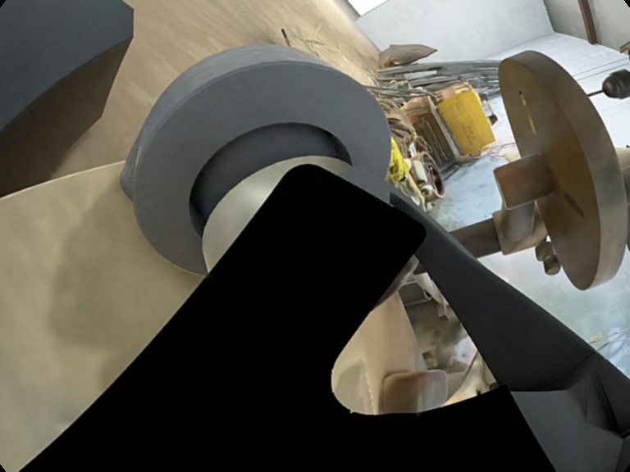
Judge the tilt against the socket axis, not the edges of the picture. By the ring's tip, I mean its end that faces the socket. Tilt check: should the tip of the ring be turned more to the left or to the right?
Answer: right
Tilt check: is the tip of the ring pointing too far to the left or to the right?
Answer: left
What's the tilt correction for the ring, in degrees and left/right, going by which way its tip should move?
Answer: 2° right
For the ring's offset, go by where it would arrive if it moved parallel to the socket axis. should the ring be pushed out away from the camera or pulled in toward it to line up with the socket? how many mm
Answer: pulled in toward the camera, 3 mm
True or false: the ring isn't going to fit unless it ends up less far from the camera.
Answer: True
